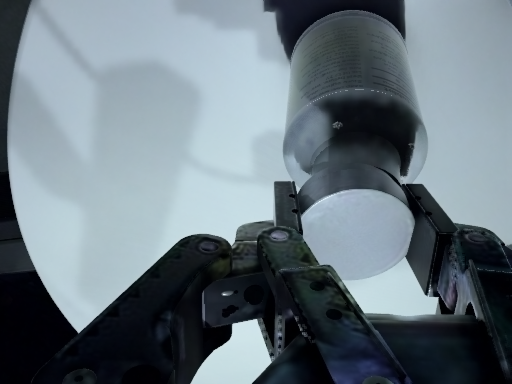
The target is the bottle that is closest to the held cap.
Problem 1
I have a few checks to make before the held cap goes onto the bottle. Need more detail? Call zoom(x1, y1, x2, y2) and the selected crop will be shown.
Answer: zoom(250, 80, 450, 280)
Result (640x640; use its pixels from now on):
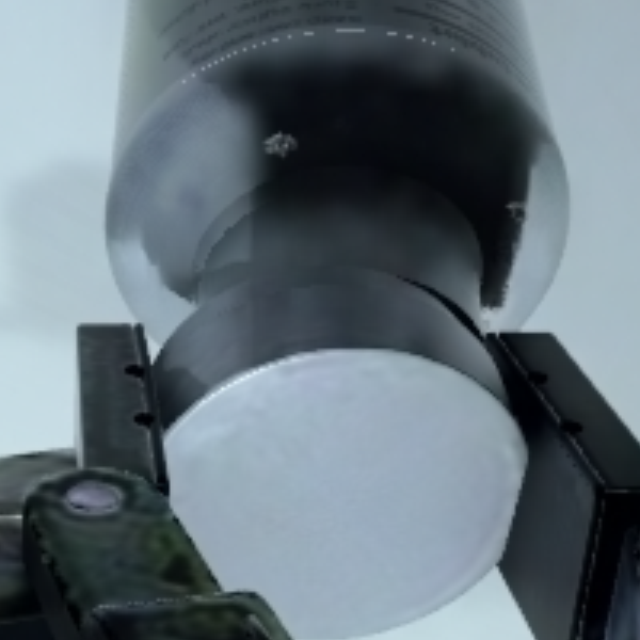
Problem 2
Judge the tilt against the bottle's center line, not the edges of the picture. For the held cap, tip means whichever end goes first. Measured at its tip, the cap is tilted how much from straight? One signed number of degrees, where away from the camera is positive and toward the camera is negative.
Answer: +8°
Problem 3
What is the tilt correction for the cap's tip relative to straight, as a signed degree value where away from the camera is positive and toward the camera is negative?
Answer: -8°
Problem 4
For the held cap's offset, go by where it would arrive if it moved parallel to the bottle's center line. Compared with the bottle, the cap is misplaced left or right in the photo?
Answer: Left
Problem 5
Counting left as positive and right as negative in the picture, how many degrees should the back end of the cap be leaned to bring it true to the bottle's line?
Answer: 6°
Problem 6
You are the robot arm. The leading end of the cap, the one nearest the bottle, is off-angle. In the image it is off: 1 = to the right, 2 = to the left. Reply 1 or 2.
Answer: 2
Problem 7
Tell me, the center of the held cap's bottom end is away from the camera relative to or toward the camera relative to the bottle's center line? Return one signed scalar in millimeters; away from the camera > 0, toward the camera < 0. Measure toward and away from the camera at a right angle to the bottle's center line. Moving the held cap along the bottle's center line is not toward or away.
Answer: -1.9
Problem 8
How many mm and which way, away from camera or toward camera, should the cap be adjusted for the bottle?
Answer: 1.9 mm away from the camera.
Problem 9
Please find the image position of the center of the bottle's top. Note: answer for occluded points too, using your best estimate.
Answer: (340, 377)
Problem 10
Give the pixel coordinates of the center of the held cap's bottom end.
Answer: (309, 406)
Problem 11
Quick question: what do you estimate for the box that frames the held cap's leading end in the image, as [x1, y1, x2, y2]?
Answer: [143, 265, 479, 529]
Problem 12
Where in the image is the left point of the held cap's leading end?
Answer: (143, 425)
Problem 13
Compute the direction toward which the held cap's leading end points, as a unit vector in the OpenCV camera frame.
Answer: [0.01, -0.59, 0.81]
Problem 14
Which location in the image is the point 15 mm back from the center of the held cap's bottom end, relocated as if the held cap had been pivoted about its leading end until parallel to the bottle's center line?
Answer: (314, 513)
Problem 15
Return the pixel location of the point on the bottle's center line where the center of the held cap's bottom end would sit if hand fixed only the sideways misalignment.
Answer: (343, 416)
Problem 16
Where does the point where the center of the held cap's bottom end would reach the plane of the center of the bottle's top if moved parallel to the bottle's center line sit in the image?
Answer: (307, 366)
